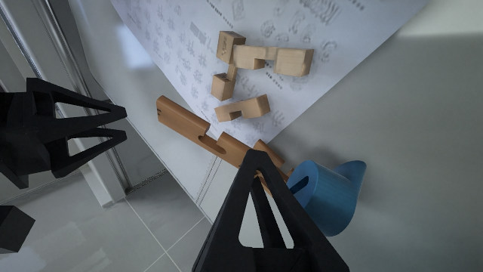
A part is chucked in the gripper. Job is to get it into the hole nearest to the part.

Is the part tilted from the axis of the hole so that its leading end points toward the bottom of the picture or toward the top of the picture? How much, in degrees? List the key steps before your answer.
Leading end at [261, 169]
50 mm back along its center line: [207, 136]
If it were straight, that would be at [205, 140]
The difference has a component of 4.1 px toward the top of the picture
At about 1.29 px/mm, that's 4.1 / 1.29 = 3.2 mm
Its back end leans asin(3.2 / 50) = 4° that way, so its leading end points toward the bottom of the picture
Final answer: Down, 4°
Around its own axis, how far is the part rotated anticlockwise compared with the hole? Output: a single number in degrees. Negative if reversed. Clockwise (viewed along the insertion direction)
-8
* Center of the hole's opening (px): [297, 187]
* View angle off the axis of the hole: 65°
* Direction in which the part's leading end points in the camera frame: [0.86, 0.51, 0.01]
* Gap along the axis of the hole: 31.9 mm
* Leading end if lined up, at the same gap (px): [261, 168]
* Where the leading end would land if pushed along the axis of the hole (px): [297, 187]
